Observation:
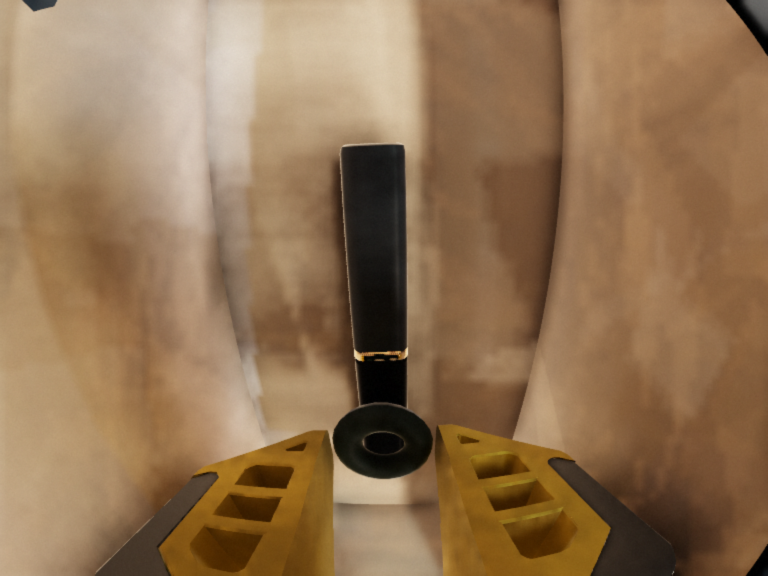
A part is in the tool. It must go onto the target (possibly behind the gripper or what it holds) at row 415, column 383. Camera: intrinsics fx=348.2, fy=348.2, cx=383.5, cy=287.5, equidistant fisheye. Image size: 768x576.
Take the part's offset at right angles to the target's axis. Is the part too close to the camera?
Yes.
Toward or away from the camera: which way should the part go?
Away from the camera
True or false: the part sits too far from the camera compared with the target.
False
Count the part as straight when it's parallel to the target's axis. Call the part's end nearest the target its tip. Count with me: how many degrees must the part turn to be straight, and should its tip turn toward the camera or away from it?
2 degrees, toward the camera.
